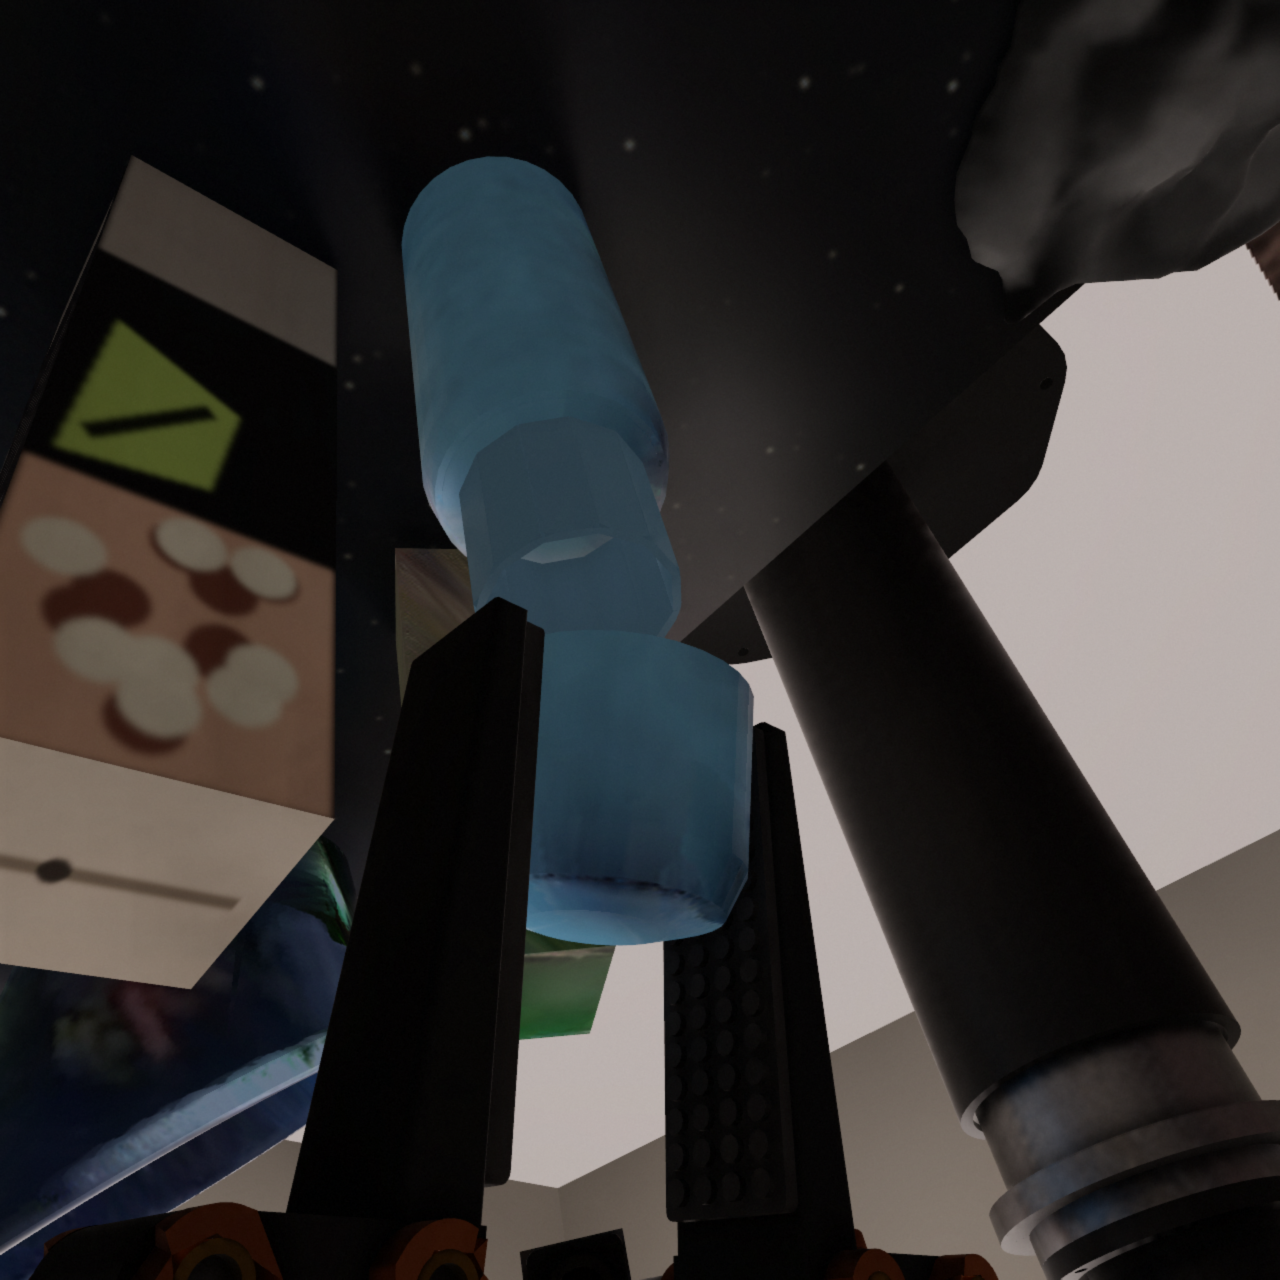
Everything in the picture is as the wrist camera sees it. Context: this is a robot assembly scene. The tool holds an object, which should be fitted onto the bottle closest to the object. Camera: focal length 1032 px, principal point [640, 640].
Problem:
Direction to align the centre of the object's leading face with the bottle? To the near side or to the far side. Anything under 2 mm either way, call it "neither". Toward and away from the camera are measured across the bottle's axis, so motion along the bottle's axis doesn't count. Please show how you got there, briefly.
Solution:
Leading end at [616, 697], bottle at [581, 610]
Gap along the axis ≈ 20.2 mm
Pushed straight on, it lands at [592, 601]
Its miss has a component of 6.2 px to the near side
Scale that way ≈ 4.63 px/mm
Offset = 6.2 / 4.63 = 1.3 mm
So: neither
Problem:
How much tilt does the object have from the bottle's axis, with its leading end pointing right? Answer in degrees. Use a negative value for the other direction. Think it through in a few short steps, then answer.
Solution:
Leading end at [616, 697]
30 mm back along its center line: [596, 909]
If it were straight, that would be at [661, 879]
The difference has a component of 71.5 px left
At about 8.05 px/mm, that's 71.5 / 8.05 = 8.9 mm
Its rear end leans asin(8.9 / 30) = 17° that way, so its leading end points right
So: +17
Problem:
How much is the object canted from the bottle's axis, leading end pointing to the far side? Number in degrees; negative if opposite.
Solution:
-14
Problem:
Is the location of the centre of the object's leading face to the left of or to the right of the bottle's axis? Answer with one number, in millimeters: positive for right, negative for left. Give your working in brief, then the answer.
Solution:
Leading end at [616, 697], bottle at [581, 610]
Gap along the axis ≈ 20.2 mm
Pushed straight on, it lands at [592, 601]
Its miss has a component of 13.6 px right
Scale that way ≈ 6.45 px/mm
Offset = 13.6 / 6.45 = 2.1 mm
So: +2.1
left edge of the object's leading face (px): [482, 692]
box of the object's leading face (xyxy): [480, 630, 753, 750]
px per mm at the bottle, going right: 6.4
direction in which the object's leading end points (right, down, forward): [0.07, -0.87, 0.48]
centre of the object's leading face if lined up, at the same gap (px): [603, 706]
